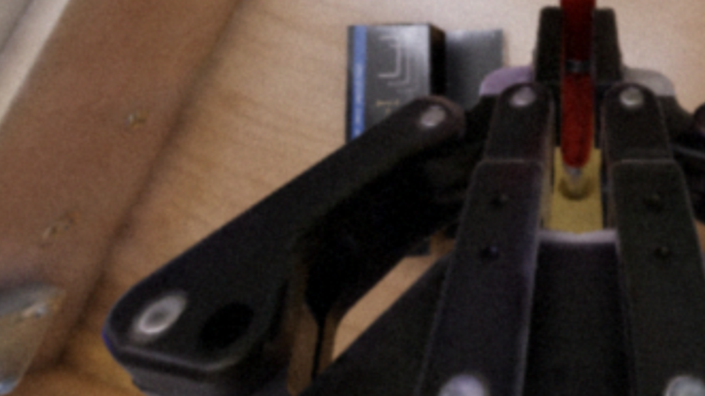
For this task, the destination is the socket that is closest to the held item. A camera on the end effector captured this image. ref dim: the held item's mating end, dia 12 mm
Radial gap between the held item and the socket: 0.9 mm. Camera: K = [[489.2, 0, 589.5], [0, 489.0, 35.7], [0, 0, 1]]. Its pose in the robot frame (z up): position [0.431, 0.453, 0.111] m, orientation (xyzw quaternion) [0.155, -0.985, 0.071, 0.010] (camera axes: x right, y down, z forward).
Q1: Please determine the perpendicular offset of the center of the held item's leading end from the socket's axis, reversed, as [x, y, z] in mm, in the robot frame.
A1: [0.4, -1.9, -2.8]
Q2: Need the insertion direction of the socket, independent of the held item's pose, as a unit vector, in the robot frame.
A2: [-0.24, 0.79, -0.57]
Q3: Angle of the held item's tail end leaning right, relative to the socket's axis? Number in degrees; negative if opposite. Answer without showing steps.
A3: -0.8
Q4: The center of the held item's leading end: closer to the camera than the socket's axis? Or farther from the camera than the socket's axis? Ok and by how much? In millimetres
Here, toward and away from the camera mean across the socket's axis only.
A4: 3.4 mm closer
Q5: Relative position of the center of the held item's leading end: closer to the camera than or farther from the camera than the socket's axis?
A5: closer
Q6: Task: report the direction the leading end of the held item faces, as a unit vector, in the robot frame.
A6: [-0.26, 0.79, -0.55]
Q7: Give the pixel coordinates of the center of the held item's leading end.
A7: [575, 191]
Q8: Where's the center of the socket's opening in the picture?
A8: [576, 187]
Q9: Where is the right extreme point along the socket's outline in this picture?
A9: [594, 187]
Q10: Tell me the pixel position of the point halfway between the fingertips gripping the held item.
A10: [577, 33]
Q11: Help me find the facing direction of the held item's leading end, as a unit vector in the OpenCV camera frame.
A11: [-0.02, 0.90, 0.43]
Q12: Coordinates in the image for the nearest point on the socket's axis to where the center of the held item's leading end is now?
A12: [576, 184]
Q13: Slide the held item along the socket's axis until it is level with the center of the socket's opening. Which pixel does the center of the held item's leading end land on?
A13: [575, 193]
